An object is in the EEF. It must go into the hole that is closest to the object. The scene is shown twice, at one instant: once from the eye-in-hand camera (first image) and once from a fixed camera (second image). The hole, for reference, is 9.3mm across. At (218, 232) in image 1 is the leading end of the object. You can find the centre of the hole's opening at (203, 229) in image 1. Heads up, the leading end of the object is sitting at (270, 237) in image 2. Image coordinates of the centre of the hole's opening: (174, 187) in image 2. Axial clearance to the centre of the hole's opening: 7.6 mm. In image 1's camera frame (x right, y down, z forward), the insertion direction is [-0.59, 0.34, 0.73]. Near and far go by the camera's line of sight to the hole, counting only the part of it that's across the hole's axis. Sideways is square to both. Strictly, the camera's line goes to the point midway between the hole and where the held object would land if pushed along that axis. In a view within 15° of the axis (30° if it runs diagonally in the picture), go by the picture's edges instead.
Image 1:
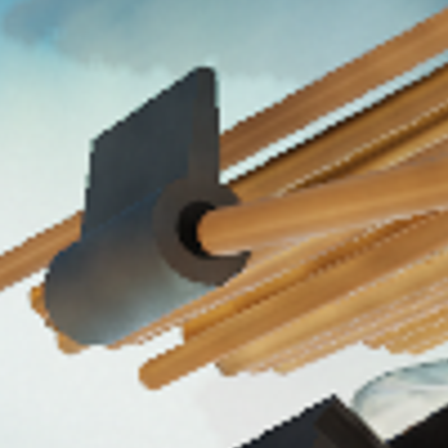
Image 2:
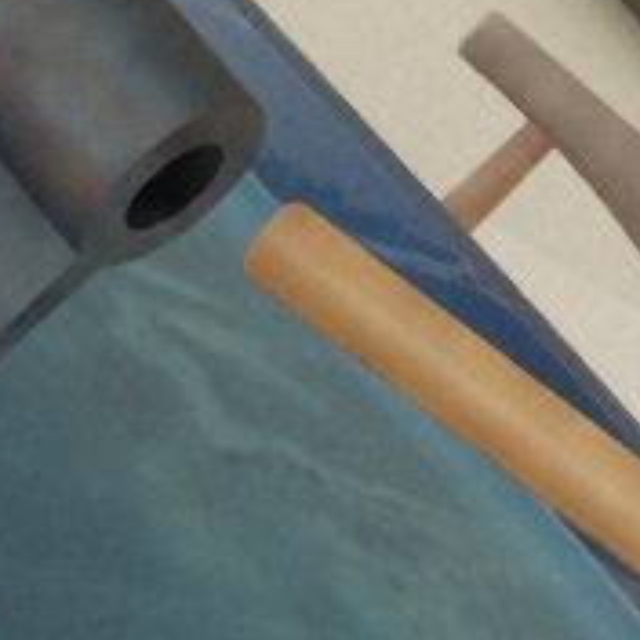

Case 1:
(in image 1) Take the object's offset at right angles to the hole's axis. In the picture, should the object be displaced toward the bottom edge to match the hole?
No
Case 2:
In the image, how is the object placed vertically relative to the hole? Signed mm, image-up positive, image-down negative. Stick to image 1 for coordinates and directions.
-1.6 mm
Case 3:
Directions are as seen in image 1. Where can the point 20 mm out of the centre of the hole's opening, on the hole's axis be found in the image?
(268, 192)
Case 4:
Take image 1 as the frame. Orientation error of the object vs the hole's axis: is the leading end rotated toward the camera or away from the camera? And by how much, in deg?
10.6 degrees away
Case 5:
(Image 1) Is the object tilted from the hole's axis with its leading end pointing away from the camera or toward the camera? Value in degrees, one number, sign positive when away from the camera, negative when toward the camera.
10.6
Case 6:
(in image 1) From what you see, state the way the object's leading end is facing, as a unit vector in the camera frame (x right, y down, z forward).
[-0.51, 0.17, 0.84]
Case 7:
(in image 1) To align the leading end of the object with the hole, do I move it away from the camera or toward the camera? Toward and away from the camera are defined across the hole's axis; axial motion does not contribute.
Away
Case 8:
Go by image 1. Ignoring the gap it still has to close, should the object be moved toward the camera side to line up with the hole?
No
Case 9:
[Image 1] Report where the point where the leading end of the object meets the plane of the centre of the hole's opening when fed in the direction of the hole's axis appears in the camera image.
(194, 246)
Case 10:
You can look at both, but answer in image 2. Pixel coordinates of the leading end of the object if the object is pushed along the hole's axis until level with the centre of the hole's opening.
(209, 165)
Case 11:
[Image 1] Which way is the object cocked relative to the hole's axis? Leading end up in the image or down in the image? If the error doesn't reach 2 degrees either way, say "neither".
Up
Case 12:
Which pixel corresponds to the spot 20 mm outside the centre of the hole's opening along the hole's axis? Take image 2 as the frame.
(338, 382)
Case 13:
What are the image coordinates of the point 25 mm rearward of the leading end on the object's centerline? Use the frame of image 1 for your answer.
(289, 216)
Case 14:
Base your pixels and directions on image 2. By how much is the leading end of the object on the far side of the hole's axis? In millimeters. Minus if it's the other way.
1.0
